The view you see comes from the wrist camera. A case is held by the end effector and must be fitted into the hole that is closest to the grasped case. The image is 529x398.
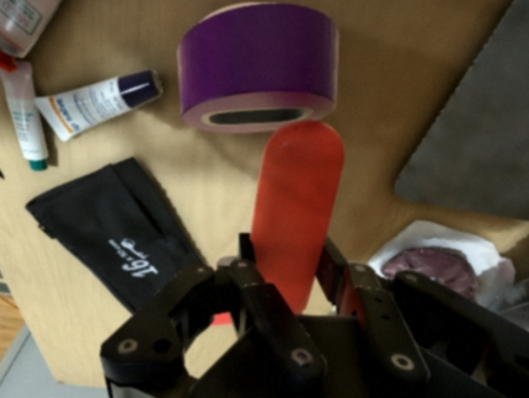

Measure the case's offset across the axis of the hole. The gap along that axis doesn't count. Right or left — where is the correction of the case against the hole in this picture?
Left
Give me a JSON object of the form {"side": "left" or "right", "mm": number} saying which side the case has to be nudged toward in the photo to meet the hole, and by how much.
{"side": "left", "mm": 22.7}
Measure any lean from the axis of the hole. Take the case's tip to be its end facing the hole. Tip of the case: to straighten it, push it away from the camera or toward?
Away
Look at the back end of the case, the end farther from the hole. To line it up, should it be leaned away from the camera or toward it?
Toward it
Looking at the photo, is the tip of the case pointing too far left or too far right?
It's pointing too far right.
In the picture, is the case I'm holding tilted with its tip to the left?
No
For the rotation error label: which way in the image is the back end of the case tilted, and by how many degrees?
Left, 8°
